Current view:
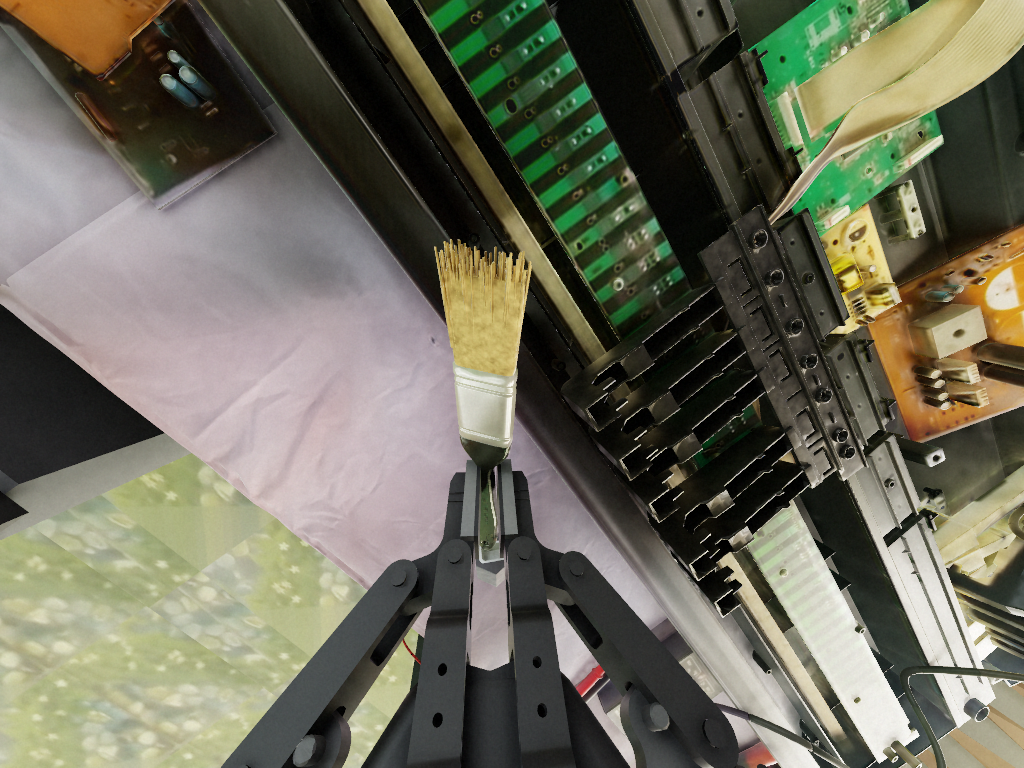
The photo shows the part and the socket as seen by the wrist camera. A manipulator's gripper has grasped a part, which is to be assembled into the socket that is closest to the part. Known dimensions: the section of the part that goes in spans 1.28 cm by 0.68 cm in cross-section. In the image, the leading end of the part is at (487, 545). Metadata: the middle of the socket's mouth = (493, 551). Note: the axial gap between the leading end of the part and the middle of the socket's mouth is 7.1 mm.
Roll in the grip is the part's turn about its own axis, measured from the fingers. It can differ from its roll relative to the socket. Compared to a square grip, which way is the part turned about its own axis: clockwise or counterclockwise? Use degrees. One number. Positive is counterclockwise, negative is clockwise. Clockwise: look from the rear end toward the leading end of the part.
-20
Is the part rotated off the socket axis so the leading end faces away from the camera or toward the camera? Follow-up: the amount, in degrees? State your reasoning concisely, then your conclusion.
Leading end at (487, 545)
50 mm back along its center line: (486, 504)
If it were straight, that would be at (484, 506)
The difference has a component of 1.2 px away from the camera
At about 1.73 px/mm, that's 1.2 / 1.73 = 0.7 mm
Its rear end leans asin(0.7 / 50) = 1° that way, so its leading end points toward the camera
=> Toward, 1 degree
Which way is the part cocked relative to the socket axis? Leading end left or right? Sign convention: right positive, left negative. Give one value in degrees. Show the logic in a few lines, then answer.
Leading end at (487, 545)
50 mm back along its center line: (486, 504)
If it were straight, that would be at (484, 506)
The difference has a component of 1.8 px right
At about 1.84 px/mm, that's 1.8 / 1.84 = 1.0 mm
Its rear end leans asin(1.0 / 50) = 1° that way, so its leading end points left
=> -1
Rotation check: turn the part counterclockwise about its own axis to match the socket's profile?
Yes
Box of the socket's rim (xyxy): [480, 541, 506, 561]
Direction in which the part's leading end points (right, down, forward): [-0.04, 0.78, 0.62]
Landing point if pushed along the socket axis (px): (487, 550)
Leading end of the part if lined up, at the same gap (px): (493, 546)
